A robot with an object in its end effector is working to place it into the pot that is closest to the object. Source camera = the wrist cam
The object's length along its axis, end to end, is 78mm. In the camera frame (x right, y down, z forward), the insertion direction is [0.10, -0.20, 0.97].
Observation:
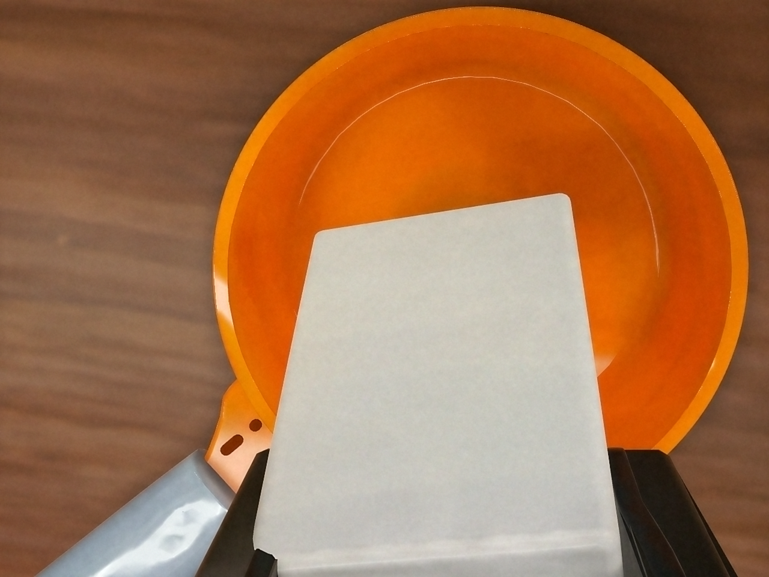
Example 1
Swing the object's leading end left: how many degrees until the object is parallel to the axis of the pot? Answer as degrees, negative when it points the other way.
-1
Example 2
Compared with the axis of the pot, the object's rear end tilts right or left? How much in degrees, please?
right, 1°
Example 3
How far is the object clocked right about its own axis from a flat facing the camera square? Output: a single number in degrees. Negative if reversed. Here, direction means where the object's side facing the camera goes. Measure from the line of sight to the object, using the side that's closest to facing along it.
-10
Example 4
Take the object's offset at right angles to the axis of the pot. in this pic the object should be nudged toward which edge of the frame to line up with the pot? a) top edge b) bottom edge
a
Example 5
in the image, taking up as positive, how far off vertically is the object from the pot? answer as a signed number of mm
-0.7 mm
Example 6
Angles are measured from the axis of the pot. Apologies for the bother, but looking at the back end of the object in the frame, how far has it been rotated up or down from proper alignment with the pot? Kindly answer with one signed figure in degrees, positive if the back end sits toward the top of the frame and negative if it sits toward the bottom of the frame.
-18°
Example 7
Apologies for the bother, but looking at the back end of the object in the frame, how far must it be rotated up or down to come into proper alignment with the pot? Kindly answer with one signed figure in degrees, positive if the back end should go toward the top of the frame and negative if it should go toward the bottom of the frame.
+18°
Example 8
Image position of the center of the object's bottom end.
[458, 316]
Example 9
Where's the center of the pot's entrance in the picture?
[471, 286]
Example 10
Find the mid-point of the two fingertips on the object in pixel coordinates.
[461, 537]
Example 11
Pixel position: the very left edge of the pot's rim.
[229, 281]
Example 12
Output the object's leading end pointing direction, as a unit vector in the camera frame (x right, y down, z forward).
[0.09, -0.49, 0.86]
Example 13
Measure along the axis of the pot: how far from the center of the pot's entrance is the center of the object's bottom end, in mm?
Unclear from nearly end-on: probably 8 to 22 mm. A side view would settle it.
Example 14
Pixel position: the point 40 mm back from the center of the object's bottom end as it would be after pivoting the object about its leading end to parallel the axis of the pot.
[454, 417]
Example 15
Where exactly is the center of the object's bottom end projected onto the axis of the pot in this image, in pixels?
[472, 312]
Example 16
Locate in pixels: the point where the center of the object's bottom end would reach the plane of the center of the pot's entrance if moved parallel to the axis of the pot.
[459, 290]
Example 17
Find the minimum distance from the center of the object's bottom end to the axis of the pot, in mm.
2.1 mm
